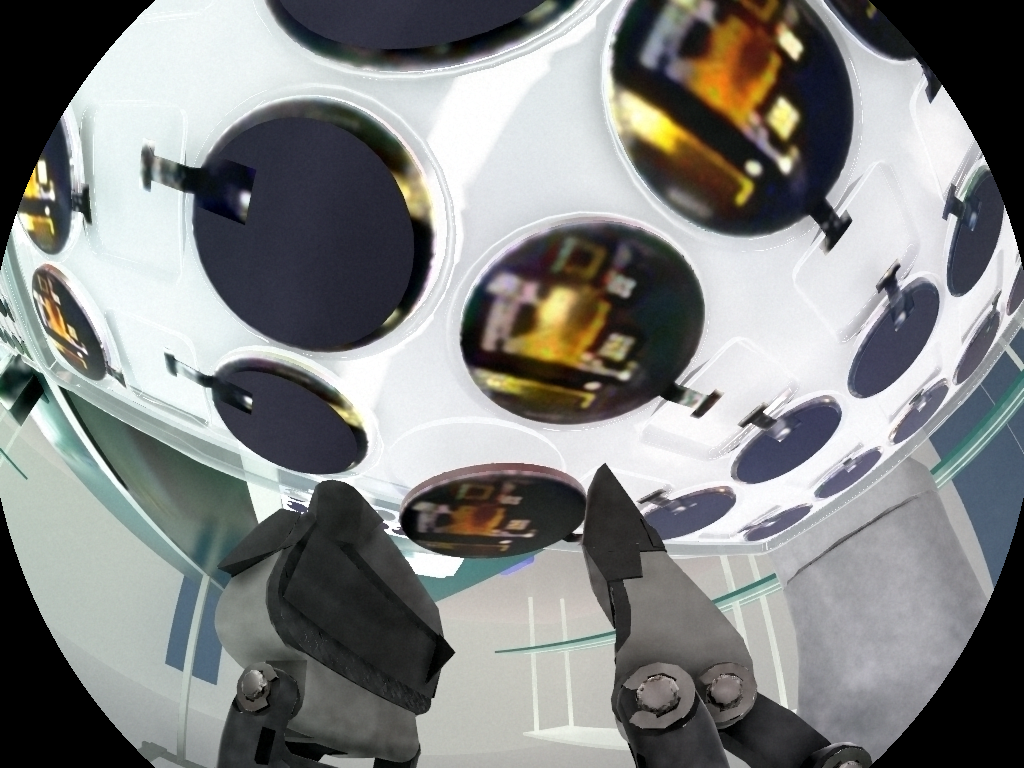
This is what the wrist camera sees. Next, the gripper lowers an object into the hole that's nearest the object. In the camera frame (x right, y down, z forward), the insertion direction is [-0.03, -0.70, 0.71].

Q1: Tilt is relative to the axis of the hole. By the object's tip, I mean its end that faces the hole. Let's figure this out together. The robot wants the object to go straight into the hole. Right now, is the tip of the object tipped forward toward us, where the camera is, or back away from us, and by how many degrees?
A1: Back away from us, 3 degrees.
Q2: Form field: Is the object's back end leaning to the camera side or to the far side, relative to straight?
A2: The back end leans 3° to the camera side.
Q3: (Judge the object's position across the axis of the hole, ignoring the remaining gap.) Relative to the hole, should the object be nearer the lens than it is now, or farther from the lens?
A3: Farther
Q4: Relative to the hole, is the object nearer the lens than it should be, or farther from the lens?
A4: Nearer
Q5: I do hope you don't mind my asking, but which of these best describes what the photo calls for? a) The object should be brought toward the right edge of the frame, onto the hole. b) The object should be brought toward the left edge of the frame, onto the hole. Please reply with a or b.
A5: b
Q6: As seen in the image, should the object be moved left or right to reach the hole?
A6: Left
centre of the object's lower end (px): (494, 514)
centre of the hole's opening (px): (474, 479)
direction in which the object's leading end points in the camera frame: [-0.12, -0.66, 0.74]
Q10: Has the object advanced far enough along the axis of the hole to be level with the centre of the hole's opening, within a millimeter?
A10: no
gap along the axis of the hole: 12.2 mm
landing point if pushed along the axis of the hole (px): (494, 473)
